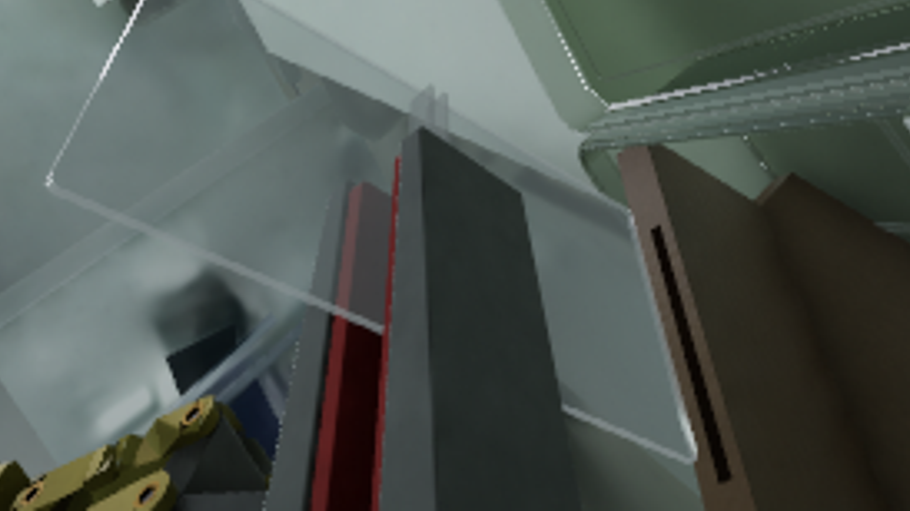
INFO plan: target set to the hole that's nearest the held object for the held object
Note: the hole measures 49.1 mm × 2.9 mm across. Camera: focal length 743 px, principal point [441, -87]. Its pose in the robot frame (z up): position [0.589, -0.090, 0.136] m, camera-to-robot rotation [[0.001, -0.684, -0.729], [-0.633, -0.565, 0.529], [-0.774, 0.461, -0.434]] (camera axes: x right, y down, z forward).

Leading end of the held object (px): [657, 319]
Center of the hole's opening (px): [685, 336]
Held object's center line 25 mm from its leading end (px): [562, 271]
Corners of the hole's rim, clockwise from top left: [650, 230], [659, 224], [732, 478], [719, 484]
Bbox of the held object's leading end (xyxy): [625, 209, 700, 466]
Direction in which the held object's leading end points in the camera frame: [0.77, 0.53, 0.34]
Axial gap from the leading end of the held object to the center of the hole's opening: 11.9 mm
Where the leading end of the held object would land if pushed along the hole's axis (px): [698, 340]

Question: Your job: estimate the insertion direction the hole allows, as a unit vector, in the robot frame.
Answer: [-0.60, -0.62, -0.51]

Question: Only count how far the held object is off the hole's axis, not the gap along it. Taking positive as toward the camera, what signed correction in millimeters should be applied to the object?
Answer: -3.3 mm

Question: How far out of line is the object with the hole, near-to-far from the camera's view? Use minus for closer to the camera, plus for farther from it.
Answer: -3.3 mm

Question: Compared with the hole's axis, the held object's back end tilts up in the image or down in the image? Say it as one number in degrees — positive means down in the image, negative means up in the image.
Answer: 0

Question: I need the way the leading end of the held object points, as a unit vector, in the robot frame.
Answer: [-0.61, -0.61, -0.50]
